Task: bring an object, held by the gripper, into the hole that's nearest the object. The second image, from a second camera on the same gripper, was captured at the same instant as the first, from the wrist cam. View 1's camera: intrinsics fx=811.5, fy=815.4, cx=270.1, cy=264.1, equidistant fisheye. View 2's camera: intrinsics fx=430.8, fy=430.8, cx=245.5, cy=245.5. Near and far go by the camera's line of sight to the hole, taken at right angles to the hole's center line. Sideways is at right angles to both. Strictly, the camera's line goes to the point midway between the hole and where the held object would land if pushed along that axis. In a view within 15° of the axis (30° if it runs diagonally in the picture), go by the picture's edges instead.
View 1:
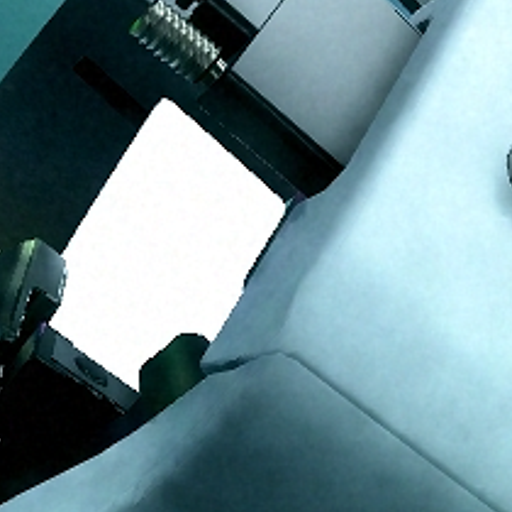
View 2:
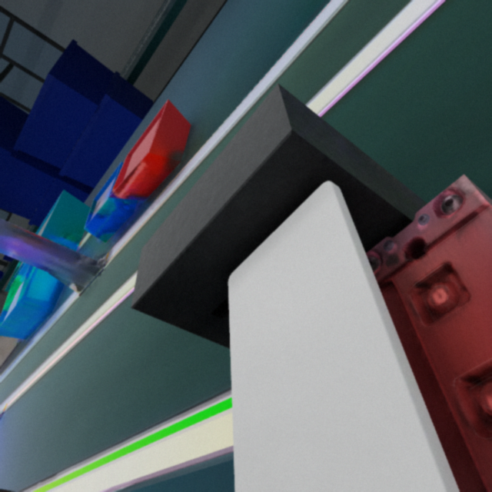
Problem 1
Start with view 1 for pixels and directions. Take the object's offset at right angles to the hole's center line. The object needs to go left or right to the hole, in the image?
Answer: Left

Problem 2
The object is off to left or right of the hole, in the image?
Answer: Right
